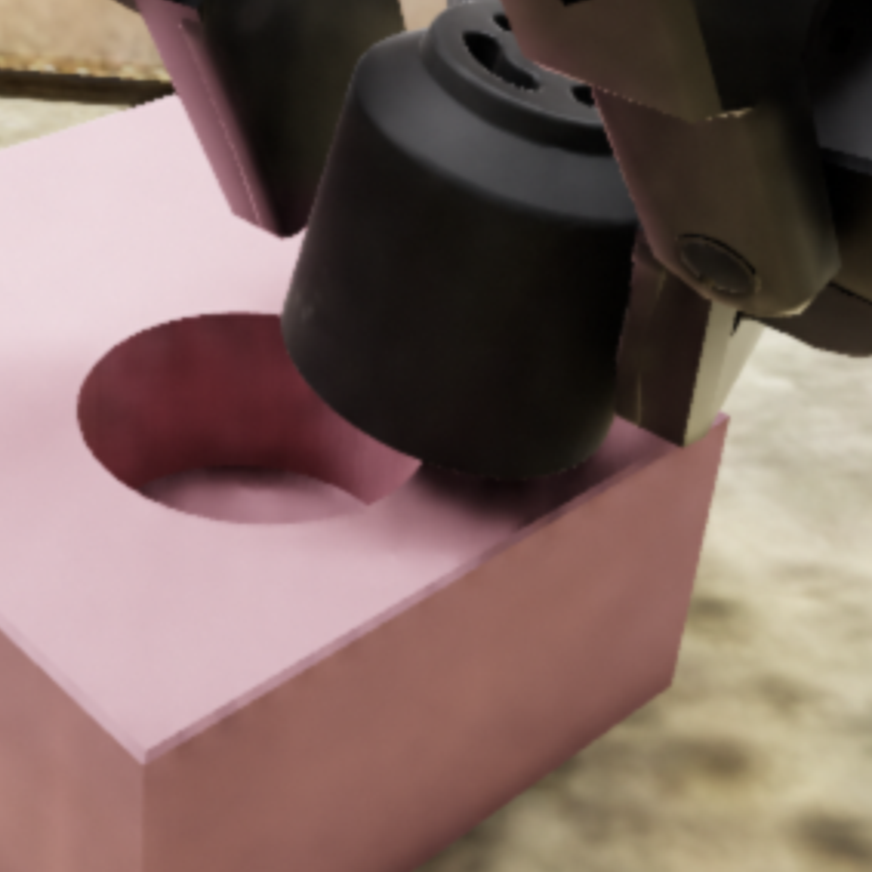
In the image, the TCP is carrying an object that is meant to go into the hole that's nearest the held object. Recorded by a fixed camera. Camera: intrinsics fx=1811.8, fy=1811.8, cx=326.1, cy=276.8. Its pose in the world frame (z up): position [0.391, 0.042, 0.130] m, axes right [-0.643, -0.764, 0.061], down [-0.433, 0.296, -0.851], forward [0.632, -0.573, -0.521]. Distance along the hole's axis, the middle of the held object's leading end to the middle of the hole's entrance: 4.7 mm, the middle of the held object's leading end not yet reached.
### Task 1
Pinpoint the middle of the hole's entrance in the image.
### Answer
(255, 409)
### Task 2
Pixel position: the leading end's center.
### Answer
(446, 363)
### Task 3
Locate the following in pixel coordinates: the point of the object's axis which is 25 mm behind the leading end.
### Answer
(534, 125)
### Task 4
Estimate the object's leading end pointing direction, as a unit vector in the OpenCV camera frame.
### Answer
[-0.25, 0.81, 0.53]
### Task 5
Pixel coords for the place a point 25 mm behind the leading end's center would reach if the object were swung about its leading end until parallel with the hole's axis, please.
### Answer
(475, 112)
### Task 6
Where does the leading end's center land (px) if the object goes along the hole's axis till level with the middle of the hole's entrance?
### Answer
(441, 406)
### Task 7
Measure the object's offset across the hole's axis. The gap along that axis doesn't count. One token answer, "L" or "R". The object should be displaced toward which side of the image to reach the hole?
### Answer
L
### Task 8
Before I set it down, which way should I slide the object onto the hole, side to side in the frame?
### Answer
Left
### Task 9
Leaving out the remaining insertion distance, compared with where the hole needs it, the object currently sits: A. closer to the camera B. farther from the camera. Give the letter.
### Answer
B
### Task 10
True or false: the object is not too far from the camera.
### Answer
False
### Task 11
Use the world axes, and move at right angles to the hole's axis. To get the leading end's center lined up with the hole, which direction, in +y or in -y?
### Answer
+y
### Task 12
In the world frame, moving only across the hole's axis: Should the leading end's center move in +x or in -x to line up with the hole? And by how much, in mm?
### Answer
+x, 9 mm
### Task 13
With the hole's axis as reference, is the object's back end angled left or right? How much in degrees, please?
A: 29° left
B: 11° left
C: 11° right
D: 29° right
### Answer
C
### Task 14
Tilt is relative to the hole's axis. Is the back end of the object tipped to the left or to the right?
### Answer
right
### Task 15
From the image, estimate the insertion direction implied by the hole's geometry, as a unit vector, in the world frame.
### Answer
[0.00, 0.00, -1.00]
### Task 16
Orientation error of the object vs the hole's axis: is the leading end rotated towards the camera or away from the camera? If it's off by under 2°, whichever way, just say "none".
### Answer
none
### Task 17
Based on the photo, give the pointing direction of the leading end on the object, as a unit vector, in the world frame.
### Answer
[0.15, 0.13, -0.98]
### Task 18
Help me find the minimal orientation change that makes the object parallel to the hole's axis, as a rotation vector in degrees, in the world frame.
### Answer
[-8, 8, 0]
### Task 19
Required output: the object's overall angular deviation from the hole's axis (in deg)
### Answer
11°
